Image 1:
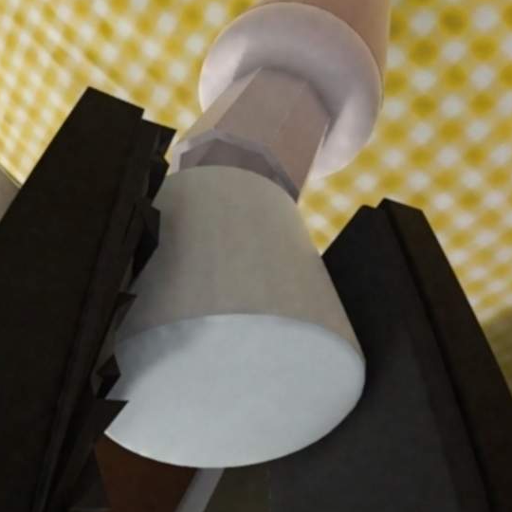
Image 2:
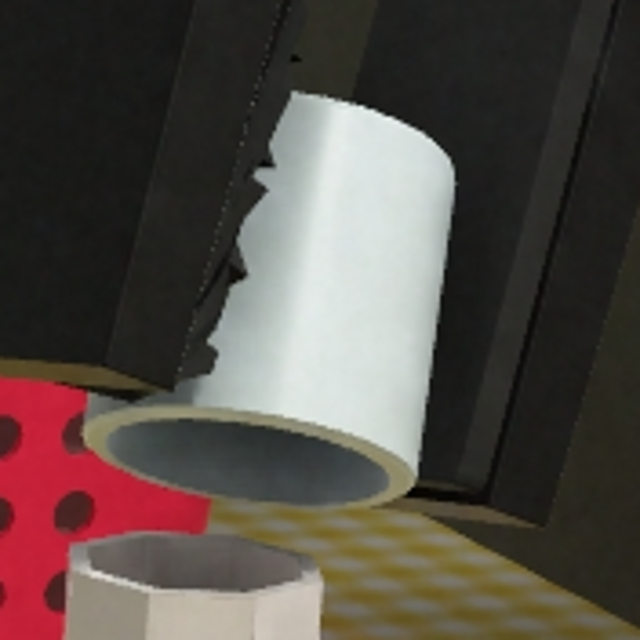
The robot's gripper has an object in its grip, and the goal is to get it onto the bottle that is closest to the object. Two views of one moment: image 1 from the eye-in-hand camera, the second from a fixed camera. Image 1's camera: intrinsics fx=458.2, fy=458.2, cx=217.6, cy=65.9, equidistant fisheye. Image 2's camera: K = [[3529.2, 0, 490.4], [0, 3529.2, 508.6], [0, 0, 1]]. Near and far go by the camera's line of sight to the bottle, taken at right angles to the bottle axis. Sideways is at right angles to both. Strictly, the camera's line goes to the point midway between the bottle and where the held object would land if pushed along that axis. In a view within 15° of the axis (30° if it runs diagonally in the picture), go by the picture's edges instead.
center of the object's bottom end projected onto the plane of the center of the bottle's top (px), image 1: [234, 211]
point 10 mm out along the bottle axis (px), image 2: [204, 436]
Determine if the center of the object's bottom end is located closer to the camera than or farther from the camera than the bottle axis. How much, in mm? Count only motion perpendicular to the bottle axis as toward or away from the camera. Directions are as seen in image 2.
1.1 mm closer
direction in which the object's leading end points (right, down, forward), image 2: [-0.12, 0.96, -0.26]
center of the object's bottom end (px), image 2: [248, 463]
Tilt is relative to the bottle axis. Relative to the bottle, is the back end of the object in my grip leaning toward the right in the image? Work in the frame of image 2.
Yes
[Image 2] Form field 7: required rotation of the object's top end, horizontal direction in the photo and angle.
Left, 4°
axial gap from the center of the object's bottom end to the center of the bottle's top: 8.4 mm
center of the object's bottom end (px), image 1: [211, 250]
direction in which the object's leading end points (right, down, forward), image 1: [-0.06, -0.22, 0.97]
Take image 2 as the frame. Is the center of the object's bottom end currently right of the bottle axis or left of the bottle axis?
right
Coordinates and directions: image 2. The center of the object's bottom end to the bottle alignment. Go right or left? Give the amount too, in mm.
3.5 mm left
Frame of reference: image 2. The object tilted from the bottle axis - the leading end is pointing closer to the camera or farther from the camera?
closer
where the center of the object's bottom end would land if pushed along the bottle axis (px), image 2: [240, 569]
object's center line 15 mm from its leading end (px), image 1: [219, 329]
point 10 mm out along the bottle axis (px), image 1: [200, 237]
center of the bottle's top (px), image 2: [195, 562]
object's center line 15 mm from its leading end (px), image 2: [275, 279]
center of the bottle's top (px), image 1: [228, 192]
